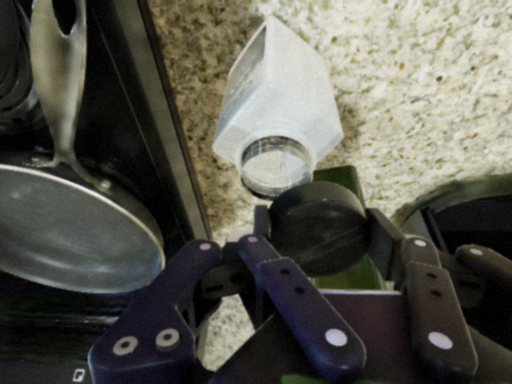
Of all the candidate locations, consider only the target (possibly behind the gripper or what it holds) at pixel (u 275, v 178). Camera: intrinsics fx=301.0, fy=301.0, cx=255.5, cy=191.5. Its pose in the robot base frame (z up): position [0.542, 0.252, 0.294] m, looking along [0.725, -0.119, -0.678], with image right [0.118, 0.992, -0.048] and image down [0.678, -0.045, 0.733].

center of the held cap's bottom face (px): (313, 220)
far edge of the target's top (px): (278, 202)
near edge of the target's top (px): (272, 149)
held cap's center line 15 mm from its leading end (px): (317, 239)
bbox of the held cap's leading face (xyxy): [265, 180, 362, 253]
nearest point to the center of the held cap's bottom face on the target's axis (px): (275, 220)
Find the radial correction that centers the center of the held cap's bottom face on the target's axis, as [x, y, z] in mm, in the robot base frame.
[-1.3, -21.9, 0.0]
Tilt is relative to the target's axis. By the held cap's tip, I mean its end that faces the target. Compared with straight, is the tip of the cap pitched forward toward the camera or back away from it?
The tip is pitched back away from the camera.
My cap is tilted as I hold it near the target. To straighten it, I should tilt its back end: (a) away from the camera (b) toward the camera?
a
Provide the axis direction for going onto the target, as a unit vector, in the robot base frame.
[0.00, 0.00, -1.00]
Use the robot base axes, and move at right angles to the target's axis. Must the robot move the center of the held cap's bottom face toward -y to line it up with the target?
yes
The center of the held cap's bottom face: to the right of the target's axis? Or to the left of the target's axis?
right
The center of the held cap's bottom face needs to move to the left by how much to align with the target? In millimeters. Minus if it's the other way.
21.9
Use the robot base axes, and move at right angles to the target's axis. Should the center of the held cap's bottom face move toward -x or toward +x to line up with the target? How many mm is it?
-x, 1.3 mm
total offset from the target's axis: 21.9 mm
